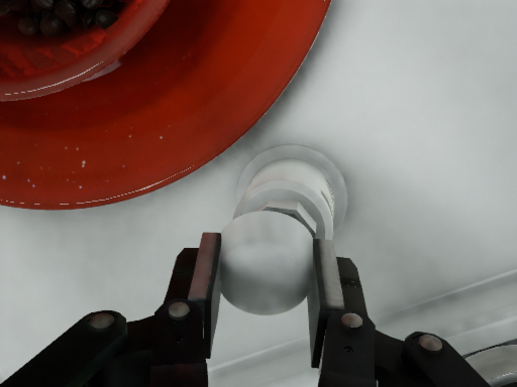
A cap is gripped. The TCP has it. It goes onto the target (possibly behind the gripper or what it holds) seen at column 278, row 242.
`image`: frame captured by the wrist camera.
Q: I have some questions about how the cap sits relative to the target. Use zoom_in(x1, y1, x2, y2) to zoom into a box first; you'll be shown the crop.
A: zoom_in(200, 170, 360, 330)
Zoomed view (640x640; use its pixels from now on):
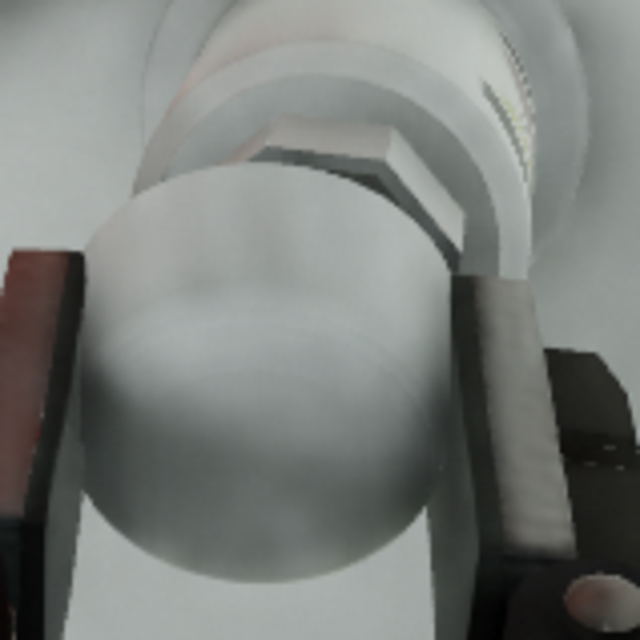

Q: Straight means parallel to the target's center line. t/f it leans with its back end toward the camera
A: false

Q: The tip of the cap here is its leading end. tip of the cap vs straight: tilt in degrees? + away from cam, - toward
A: -20°

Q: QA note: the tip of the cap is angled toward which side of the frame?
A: Left

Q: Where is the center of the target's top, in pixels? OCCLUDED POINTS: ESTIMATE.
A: (311, 291)

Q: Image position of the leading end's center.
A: (262, 323)

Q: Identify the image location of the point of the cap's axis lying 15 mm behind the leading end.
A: (256, 451)

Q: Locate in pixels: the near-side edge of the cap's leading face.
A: (323, 171)

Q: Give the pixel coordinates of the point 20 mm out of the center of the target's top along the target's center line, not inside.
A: (288, 370)

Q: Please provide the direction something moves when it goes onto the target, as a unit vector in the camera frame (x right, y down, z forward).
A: [0.12, -0.22, 0.97]

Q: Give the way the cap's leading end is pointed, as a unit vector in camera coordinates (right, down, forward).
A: [0.04, -0.56, 0.83]

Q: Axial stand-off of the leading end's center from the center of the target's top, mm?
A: 9.6 mm

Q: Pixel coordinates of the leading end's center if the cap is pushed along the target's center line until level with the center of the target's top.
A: (274, 287)
